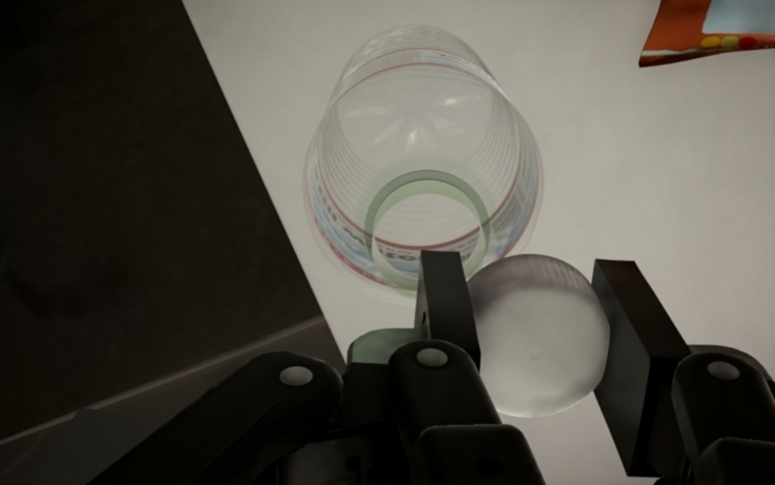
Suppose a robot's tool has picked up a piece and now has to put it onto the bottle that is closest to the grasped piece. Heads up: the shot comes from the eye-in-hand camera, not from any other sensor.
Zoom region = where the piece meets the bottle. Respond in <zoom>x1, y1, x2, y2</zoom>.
<zoom>310, 55, 740, 485</zoom>
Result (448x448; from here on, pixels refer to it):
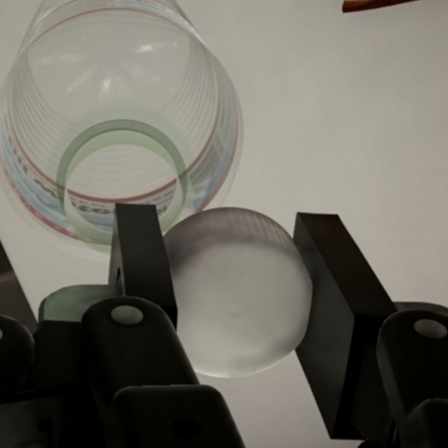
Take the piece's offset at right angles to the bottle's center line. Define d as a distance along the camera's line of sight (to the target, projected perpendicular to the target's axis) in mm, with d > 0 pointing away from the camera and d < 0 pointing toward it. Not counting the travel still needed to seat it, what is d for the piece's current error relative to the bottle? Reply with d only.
7.3
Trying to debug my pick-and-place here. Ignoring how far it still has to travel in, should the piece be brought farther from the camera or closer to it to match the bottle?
Closer
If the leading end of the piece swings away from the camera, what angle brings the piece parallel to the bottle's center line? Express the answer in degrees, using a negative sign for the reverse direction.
+5
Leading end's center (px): (223, 278)
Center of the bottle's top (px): (121, 185)
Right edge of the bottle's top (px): (187, 171)
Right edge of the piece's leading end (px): (301, 263)
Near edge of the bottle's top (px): (108, 121)
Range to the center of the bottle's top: 20.2 cm
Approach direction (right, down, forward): [0.02, -0.32, 0.95]
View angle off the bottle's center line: 18°
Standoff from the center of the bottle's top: 40.3 mm
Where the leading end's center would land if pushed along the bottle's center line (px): (199, 202)
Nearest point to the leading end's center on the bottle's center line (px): (127, 257)
